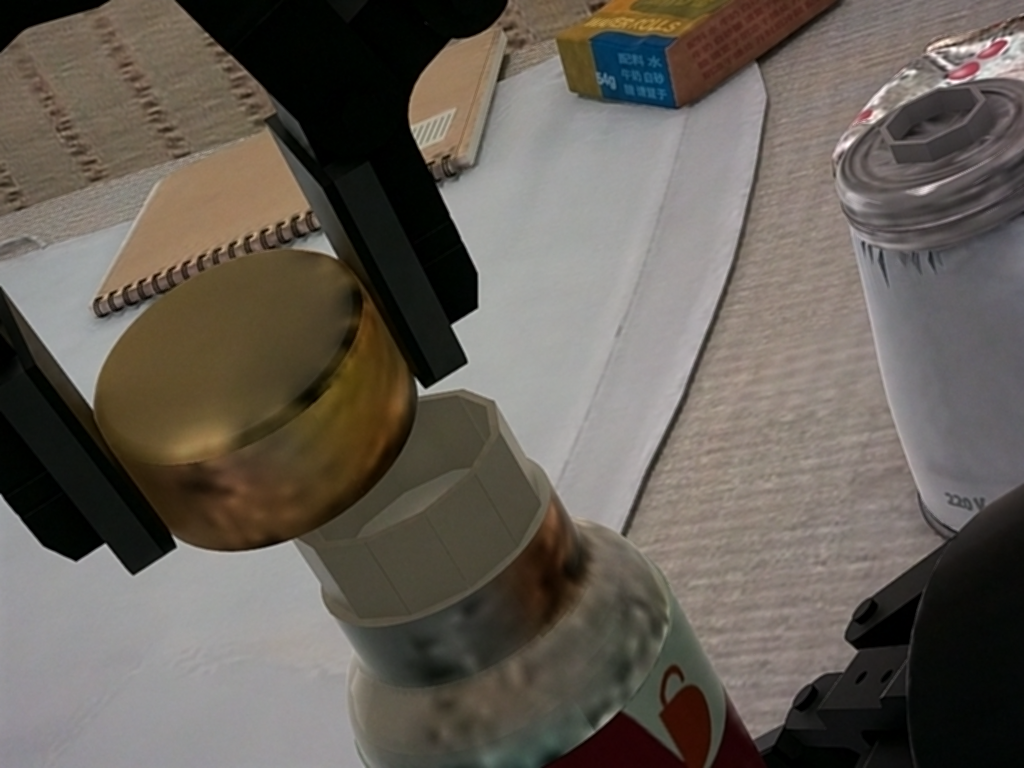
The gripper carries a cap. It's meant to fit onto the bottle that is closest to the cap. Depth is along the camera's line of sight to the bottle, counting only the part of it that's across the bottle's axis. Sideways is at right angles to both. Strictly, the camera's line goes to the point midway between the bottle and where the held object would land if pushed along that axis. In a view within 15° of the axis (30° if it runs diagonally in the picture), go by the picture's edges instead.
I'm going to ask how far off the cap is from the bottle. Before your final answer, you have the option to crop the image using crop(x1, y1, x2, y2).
crop(40, 248, 560, 768)
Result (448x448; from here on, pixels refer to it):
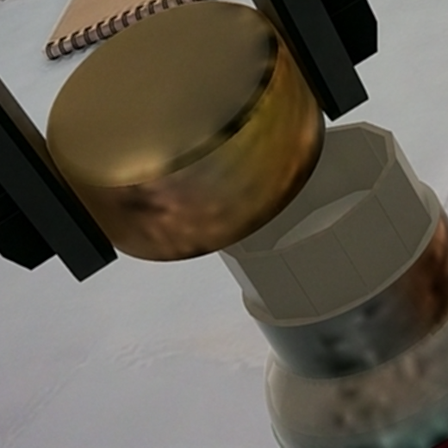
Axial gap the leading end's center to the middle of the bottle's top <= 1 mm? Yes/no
No
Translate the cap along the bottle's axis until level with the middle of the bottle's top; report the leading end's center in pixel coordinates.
(246, 221)
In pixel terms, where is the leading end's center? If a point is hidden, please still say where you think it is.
(209, 164)
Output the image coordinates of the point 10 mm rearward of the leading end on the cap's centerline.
(183, 122)
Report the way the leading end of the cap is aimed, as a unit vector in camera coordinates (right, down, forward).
[0.33, 0.69, 0.65]
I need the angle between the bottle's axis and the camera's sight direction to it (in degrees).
63
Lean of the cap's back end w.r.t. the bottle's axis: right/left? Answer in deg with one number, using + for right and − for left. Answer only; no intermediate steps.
1
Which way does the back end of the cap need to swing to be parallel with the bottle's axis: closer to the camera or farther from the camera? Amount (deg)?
14° farther
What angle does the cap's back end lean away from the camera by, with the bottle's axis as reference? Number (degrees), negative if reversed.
-14
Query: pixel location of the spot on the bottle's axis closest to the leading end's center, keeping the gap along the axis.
(266, 129)
